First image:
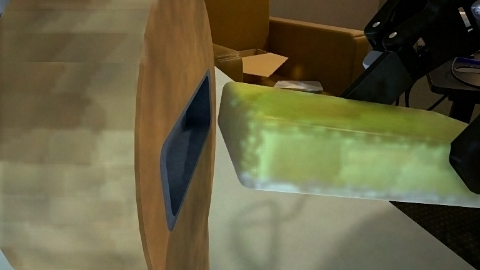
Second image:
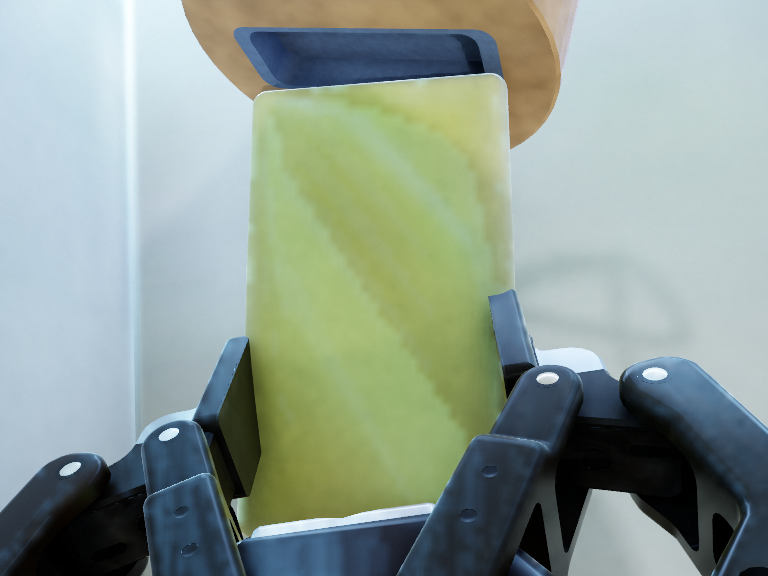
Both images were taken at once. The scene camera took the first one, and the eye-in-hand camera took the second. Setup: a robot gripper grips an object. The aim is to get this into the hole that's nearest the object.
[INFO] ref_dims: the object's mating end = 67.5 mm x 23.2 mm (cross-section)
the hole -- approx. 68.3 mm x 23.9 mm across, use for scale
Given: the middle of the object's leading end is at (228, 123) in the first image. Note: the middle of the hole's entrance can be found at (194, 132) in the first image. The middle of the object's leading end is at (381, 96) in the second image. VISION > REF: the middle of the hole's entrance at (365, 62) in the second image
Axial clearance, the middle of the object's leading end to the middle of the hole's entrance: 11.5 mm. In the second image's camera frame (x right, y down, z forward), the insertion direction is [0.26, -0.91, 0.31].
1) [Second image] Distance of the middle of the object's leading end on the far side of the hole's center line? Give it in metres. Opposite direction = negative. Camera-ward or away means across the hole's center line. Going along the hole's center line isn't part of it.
-0.0042
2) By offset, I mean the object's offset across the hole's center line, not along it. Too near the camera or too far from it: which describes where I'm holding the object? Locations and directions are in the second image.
Too near the camera.
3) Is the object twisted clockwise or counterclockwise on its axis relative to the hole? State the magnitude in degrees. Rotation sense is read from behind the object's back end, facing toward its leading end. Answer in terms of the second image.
9° clockwise
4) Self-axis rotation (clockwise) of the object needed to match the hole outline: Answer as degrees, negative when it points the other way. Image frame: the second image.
-9
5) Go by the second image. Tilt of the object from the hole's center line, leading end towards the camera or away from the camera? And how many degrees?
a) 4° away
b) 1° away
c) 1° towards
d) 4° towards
d
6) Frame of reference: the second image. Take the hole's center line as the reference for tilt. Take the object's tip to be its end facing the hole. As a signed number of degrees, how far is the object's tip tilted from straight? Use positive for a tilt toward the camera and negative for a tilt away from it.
+4°
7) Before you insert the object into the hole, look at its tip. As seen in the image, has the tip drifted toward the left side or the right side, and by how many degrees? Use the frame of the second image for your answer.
The left side, 17 degrees
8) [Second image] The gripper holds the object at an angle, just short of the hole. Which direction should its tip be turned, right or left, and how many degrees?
Right, 17 degrees
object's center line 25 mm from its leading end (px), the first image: (291, 130)
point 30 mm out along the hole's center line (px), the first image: (278, 135)
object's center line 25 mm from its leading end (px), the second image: (381, 183)
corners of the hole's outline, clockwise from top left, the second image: (244, 31), (475, 34), (490, 94), (279, 84)
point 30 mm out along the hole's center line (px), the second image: (335, 152)
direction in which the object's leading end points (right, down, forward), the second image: [0.00, -0.98, 0.20]
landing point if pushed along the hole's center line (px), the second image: (392, 62)
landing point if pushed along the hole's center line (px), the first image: (198, 122)
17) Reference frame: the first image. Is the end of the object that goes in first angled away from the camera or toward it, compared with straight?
toward
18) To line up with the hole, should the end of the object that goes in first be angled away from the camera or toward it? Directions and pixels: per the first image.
away
